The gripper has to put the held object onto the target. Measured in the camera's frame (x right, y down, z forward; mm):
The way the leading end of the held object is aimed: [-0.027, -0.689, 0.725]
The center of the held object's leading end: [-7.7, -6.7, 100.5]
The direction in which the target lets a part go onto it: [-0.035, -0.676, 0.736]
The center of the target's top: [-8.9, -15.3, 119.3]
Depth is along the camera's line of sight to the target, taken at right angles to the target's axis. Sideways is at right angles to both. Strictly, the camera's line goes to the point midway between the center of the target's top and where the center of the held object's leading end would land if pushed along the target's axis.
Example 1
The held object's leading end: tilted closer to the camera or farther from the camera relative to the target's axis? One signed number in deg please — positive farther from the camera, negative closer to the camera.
-1
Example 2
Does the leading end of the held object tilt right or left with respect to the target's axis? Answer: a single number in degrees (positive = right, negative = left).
0
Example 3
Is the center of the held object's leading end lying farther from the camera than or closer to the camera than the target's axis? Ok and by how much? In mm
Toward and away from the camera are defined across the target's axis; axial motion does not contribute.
Closer, 6.4 mm
